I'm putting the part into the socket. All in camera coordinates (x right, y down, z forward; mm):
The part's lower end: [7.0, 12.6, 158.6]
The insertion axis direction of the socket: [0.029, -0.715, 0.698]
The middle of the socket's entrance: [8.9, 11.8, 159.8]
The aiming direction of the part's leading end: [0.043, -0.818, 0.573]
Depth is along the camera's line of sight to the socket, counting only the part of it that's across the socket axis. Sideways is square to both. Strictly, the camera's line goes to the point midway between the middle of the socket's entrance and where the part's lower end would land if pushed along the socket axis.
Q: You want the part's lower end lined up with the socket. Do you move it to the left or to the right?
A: Right

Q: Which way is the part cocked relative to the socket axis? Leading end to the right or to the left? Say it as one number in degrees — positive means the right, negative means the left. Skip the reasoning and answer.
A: 1.2

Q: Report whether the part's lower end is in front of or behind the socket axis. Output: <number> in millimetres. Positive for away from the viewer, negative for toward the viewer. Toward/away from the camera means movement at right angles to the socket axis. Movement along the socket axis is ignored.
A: -0.4

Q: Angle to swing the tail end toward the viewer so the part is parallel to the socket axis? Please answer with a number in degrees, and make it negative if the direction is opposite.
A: 9.2
